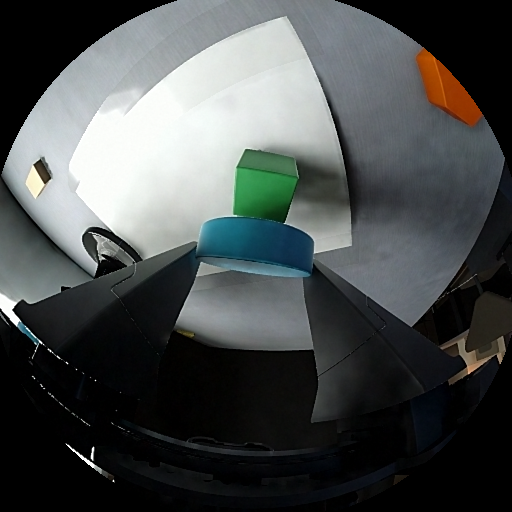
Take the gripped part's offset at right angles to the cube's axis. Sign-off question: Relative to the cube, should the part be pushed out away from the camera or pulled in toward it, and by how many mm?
In toward the camera, 14.0 mm

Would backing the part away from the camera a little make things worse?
Yes

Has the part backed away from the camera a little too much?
Yes

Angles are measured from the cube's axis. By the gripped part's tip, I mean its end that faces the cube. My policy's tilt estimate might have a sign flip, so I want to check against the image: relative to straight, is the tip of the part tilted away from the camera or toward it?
The tip is tilted toward the camera.
